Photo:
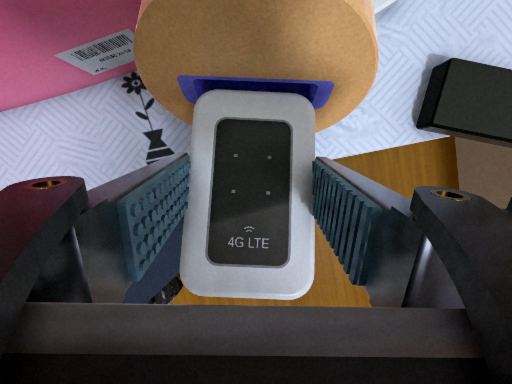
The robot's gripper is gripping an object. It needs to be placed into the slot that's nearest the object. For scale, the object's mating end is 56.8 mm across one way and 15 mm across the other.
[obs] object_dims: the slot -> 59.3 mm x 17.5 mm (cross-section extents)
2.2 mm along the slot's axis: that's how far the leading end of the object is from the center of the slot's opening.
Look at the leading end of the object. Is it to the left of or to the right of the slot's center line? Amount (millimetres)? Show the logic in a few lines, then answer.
Leading end at (255, 97), slot at (255, 93)
Gap along the axis ≈ 2.2 mm
Pushed straight in, it lands at (255, 93)
Its miss has a component of 0.4 px to the right
Scale that way ≈ 2.02 px/mm
Offset = 0.4 / 2.02 = 0.2 mm
Answer: Right, 0.2 mm

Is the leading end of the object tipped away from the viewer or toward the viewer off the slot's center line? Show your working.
If it were straight, the object would be seen about 54° from end-on
It's seen about 59° from end-on
Its rear end leans 59 - 54 = 5° away from the viewer, so its leading end points toward the viewer
Answer: Toward

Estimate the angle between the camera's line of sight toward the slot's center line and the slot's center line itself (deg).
53°

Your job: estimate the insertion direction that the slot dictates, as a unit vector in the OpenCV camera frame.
[0.05, -0.97, 0.24]

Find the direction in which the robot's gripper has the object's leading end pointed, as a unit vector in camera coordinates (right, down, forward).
[0.04, -0.99, 0.16]
